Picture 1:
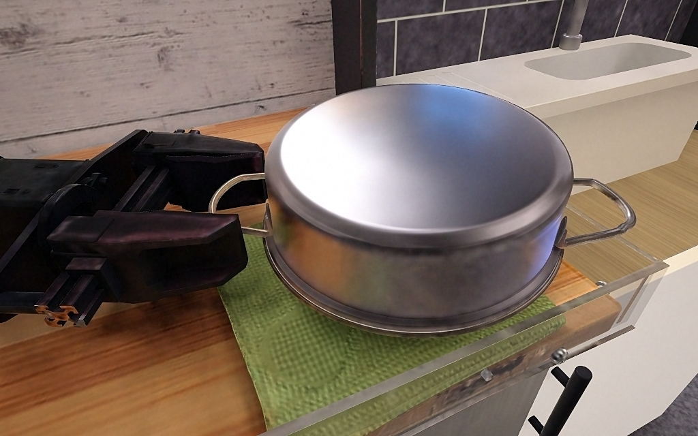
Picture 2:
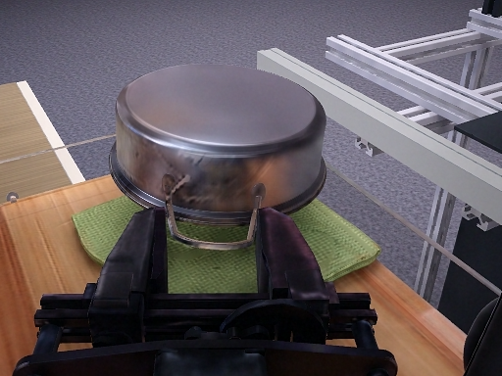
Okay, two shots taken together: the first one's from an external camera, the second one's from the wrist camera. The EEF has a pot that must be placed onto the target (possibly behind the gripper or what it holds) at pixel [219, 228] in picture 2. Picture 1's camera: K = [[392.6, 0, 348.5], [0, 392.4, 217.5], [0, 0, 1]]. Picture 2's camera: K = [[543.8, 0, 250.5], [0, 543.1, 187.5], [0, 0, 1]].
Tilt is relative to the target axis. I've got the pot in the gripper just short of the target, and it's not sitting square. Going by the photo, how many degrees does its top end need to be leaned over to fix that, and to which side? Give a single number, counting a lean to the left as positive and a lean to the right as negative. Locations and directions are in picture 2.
5.3°
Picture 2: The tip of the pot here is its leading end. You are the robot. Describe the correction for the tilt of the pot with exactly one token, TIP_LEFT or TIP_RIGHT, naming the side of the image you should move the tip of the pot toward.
TIP_RIGHT
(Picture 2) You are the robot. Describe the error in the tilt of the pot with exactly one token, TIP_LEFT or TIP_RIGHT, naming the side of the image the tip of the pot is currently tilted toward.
TIP_LEFT
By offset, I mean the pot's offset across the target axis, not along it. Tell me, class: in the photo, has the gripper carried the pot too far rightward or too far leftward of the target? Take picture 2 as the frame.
It has carried it too far rightward.
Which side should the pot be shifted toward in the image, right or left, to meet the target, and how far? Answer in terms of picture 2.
Left, 0.7 mm
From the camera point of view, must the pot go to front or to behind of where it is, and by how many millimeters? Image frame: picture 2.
To front, 16.6 mm
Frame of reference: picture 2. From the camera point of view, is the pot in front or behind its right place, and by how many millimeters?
Behind, 16.6 mm
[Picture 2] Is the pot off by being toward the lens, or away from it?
Away from the lens, 16.6 mm.
